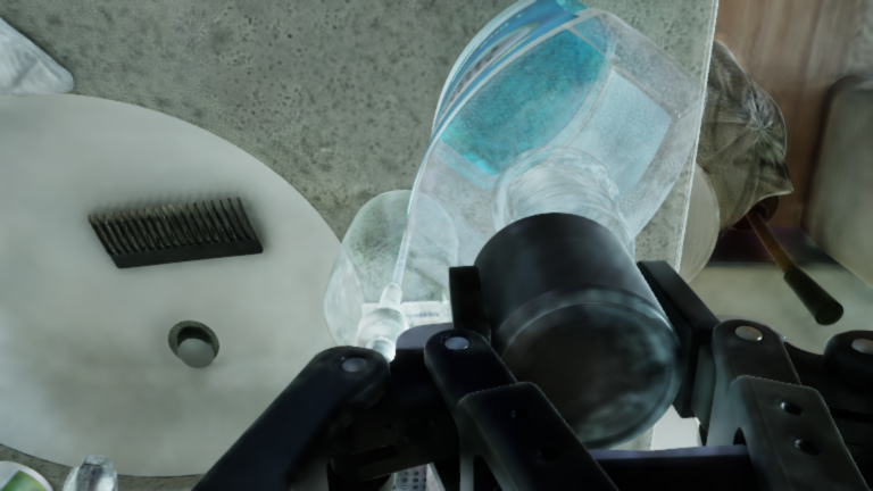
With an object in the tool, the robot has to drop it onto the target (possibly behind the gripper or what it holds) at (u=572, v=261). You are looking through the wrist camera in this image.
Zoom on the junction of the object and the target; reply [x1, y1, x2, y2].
[390, 180, 670, 460]
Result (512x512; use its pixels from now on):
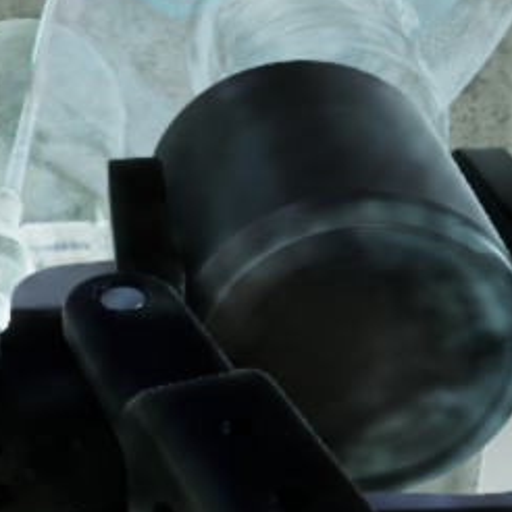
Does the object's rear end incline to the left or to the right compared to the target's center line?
Right
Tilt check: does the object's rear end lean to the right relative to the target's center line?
Yes
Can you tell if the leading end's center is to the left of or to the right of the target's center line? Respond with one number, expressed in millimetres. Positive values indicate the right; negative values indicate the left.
-7.2
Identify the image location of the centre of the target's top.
(333,149)
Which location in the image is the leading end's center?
(295,195)
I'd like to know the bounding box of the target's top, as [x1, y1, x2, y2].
[219, 44, 448, 247]
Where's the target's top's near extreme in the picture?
(306,46)
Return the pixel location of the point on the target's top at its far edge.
(358,244)
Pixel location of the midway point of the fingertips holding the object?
(298,210)
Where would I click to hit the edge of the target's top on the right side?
(448,119)
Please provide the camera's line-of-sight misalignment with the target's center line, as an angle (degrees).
26.8°
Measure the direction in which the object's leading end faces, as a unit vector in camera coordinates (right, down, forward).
[-0.01, -0.38, 0.92]
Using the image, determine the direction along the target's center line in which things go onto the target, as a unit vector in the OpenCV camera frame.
[0.05, -0.41, 0.91]
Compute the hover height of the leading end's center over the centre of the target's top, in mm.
14.6 mm
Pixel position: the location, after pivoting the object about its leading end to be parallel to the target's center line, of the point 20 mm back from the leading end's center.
(311,268)
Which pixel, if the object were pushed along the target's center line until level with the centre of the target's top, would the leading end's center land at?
(284,150)
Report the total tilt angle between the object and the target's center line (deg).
3.9°
